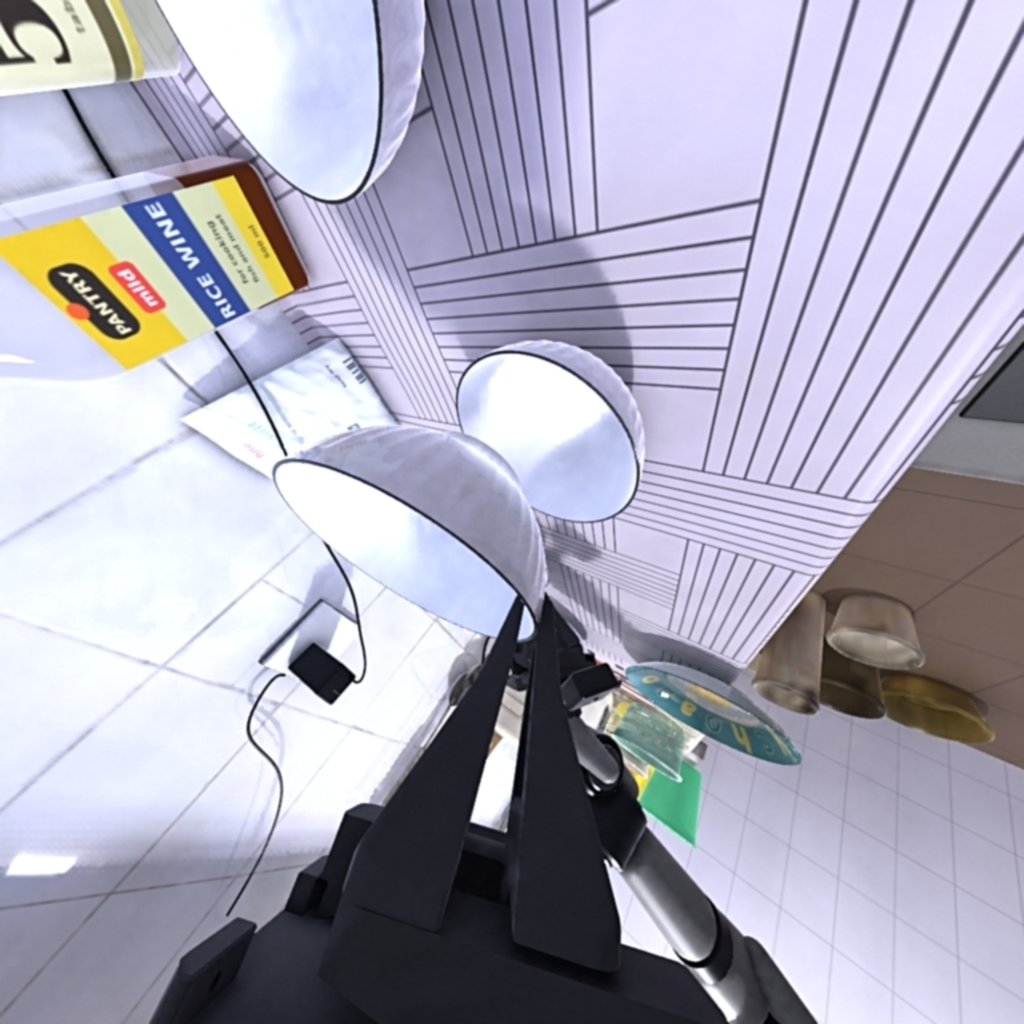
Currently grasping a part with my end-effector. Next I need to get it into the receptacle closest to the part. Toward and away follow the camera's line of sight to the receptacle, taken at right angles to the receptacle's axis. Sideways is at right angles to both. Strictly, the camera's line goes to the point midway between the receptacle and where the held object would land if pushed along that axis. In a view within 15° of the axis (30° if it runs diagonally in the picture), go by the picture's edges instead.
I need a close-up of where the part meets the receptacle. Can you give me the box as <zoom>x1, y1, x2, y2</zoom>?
<zoom>290, 190, 780, 680</zoom>
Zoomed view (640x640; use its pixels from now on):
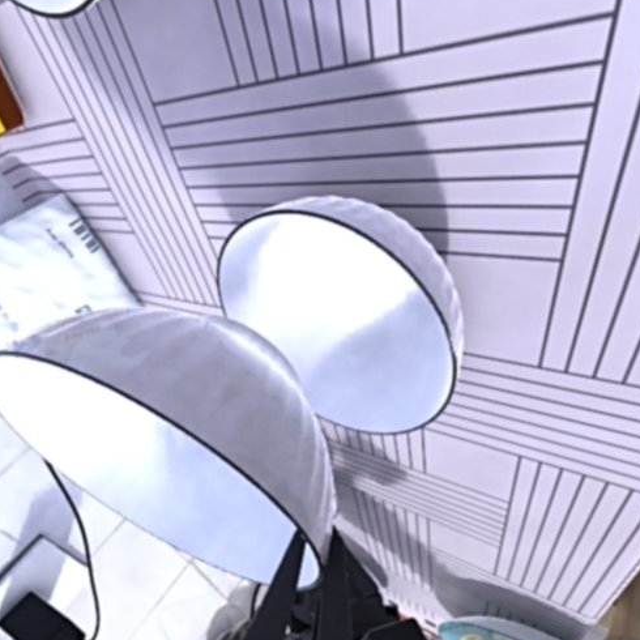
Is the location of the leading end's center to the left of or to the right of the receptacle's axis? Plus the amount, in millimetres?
Left, 17.8 mm
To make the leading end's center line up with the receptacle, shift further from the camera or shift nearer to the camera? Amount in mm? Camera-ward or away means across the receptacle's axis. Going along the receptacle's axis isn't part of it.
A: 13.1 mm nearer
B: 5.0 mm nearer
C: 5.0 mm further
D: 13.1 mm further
C
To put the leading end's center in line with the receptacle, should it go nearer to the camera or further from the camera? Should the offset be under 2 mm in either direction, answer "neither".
Further
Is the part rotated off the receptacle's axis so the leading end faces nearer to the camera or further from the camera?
Further
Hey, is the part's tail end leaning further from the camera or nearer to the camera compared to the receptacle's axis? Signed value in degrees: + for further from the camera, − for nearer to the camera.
-6
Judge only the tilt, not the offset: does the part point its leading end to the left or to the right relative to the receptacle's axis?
Left
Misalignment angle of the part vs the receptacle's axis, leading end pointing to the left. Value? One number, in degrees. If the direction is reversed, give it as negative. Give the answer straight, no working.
+6
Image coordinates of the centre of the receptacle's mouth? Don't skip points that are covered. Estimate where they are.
[322, 343]
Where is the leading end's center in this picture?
[238, 373]
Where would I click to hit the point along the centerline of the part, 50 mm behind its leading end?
[160, 481]
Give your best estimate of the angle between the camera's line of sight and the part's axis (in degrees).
57°
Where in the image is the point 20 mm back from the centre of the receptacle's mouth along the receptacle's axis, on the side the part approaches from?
[298, 373]
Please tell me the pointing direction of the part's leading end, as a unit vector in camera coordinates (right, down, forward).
[0.43, -0.74, 0.52]
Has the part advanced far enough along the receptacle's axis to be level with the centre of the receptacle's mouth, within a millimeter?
No
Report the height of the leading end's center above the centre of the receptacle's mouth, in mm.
40.8 mm
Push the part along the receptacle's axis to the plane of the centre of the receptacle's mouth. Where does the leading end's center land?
[296, 309]
